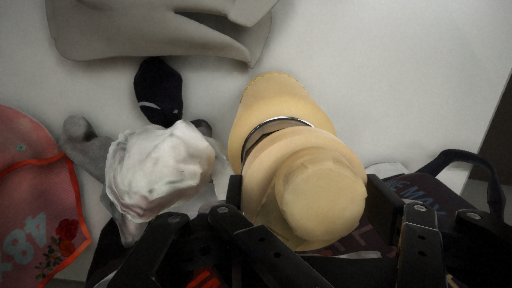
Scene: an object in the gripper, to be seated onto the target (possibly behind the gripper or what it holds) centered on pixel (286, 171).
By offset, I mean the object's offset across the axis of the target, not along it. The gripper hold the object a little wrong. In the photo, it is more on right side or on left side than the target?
Right side
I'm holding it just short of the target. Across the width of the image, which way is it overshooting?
To the right.
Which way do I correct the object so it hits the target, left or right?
left
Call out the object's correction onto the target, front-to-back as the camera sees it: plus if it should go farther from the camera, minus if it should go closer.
+4.0 mm
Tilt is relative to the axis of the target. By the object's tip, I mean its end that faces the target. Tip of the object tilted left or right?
Left
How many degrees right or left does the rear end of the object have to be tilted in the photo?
4° left.
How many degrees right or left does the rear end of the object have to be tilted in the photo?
4° left.
